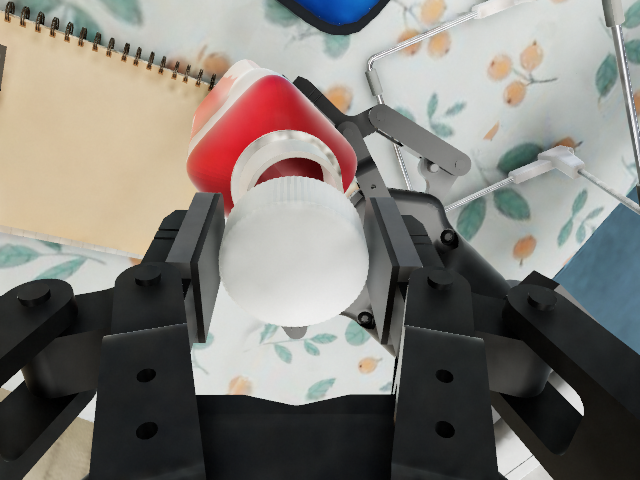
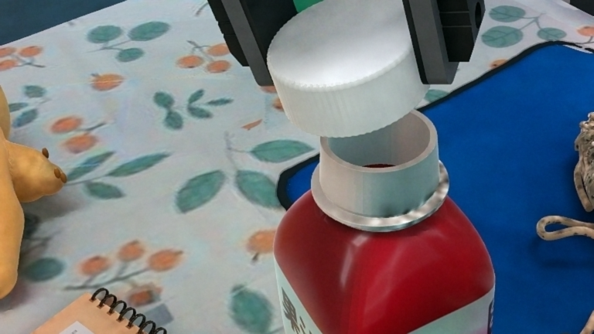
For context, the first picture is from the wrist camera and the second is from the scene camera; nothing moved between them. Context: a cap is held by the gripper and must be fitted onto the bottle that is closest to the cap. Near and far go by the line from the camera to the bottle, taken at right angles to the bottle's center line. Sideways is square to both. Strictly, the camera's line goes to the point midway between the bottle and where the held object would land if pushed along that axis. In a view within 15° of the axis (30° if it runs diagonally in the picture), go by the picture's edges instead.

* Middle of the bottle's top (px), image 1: x=295, y=201
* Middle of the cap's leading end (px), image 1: x=294, y=239
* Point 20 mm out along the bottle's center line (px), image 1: x=308, y=222
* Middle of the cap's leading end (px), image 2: x=357, y=85
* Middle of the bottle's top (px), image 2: x=378, y=135
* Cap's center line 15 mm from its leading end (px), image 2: x=342, y=40
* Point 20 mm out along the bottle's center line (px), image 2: x=377, y=75
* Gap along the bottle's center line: 19.5 mm
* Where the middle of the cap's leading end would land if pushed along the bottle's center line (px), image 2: x=359, y=143
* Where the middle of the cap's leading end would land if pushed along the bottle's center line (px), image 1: x=283, y=216

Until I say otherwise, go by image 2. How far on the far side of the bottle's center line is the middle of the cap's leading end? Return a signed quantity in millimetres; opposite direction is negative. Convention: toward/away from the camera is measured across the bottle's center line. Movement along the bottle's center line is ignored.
-3.8

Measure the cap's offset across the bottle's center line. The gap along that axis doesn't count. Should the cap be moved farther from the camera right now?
Yes

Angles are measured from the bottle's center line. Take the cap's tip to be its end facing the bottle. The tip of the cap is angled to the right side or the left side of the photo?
It is angled to the right side.

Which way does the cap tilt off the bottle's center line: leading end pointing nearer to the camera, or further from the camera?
Further

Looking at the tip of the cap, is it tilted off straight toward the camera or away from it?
Away
